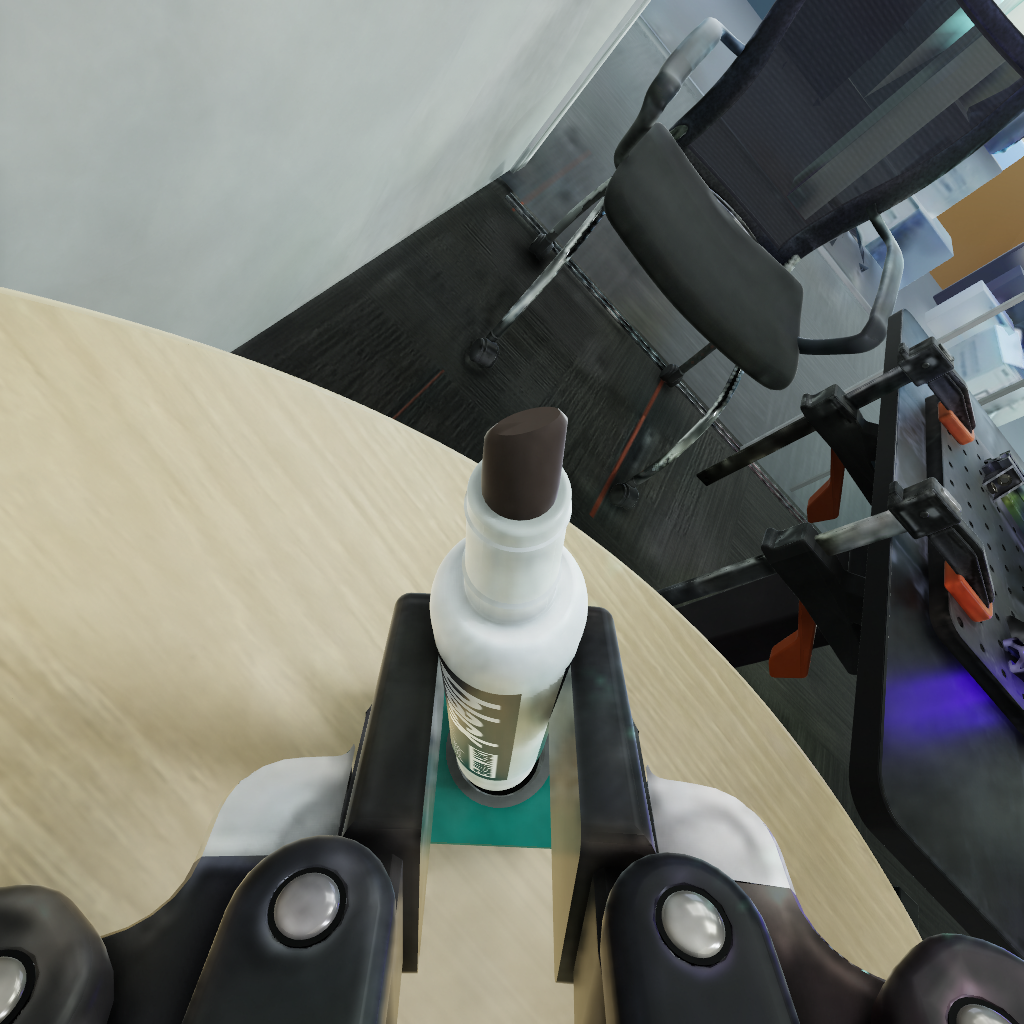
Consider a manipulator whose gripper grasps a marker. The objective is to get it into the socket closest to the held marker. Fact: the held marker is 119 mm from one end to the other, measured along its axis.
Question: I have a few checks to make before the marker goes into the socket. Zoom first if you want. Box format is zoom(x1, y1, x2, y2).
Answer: zoom(400, 680, 600, 880)
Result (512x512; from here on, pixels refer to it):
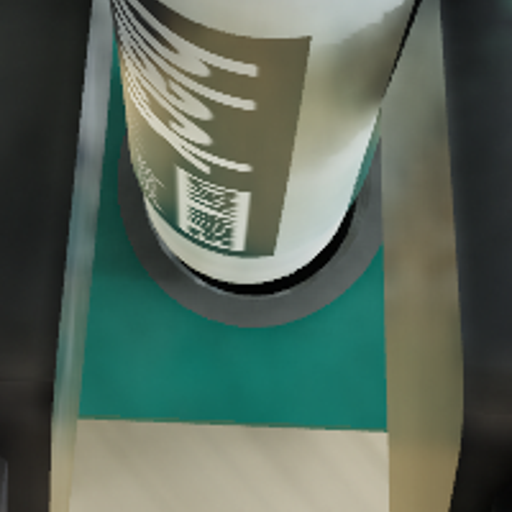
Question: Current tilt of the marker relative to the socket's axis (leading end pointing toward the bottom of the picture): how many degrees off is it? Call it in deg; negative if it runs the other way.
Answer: 6.8
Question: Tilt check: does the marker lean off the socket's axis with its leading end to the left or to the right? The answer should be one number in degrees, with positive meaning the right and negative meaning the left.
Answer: -1.0
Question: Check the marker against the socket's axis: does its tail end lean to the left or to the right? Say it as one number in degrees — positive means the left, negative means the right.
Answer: -1.0
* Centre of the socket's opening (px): [257, 174]
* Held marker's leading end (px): [247, 171]
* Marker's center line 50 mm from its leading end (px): [262, 26]
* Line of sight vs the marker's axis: 9.8°
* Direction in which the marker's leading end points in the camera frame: [-0.04, 0.50, 0.86]
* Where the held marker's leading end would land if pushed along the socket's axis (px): [247, 172]
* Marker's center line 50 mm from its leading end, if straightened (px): [248, 126]
